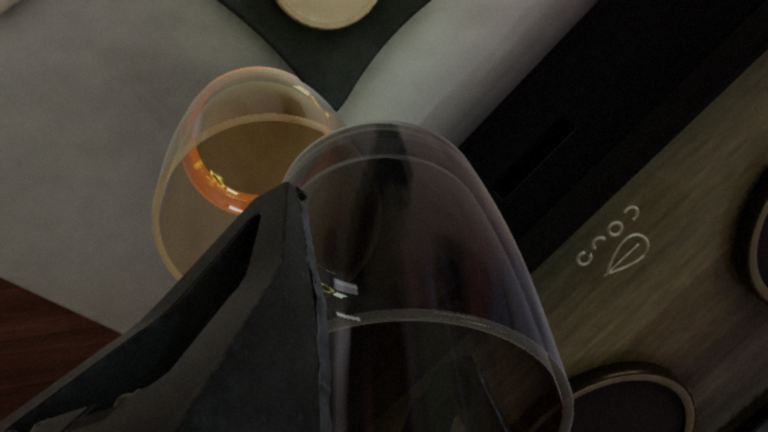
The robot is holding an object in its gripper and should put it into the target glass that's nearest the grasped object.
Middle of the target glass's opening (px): (272, 224)
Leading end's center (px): (380, 208)
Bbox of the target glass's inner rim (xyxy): [158, 122, 376, 311]
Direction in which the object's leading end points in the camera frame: [-0.05, -0.59, 0.80]
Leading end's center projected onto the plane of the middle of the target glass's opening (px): (373, 196)

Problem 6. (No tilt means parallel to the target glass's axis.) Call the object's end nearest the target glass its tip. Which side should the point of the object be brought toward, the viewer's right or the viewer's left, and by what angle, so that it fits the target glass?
The viewer's left, 12°

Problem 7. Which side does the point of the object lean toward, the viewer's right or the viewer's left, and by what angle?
The viewer's right, 12°

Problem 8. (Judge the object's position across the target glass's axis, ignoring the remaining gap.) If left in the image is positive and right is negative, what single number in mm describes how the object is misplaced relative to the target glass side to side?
-33.5 mm

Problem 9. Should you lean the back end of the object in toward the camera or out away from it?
toward

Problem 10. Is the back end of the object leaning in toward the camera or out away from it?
away
